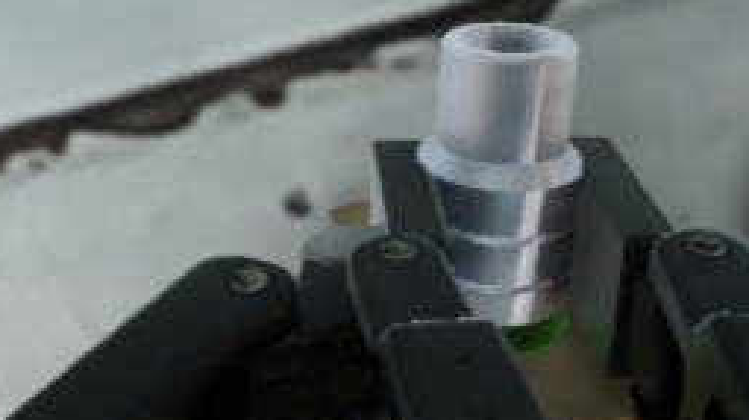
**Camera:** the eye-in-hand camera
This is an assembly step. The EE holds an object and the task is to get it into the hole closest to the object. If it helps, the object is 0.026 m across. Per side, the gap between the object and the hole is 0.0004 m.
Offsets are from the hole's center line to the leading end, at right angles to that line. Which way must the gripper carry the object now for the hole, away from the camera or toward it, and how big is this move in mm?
Away from the camera, 2.8 mm.
